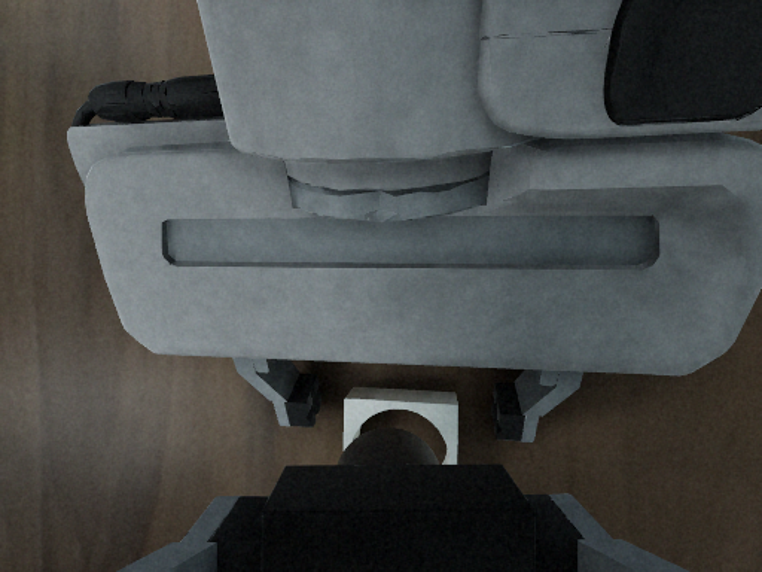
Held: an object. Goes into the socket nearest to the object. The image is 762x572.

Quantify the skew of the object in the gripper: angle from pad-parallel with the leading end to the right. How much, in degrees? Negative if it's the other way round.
0
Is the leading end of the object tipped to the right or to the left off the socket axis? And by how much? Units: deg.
8 degrees left
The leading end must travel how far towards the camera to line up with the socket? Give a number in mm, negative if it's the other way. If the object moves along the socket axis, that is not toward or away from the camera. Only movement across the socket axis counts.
-6
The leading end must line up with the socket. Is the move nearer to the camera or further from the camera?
Further
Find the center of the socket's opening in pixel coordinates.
(398, 458)
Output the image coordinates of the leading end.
(388, 480)
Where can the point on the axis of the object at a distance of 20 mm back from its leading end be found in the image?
(389, 515)
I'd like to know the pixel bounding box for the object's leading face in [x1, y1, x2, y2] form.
[334, 427, 441, 533]
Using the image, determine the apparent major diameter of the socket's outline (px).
102
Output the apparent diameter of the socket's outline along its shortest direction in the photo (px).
95
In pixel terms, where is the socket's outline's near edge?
(409, 410)
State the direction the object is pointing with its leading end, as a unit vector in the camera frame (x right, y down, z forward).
[-0.01, 0.00, 1.00]
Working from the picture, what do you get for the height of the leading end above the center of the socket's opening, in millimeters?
31
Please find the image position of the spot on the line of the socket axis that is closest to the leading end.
(390, 498)
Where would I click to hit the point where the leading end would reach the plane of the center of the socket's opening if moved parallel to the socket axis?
(396, 444)
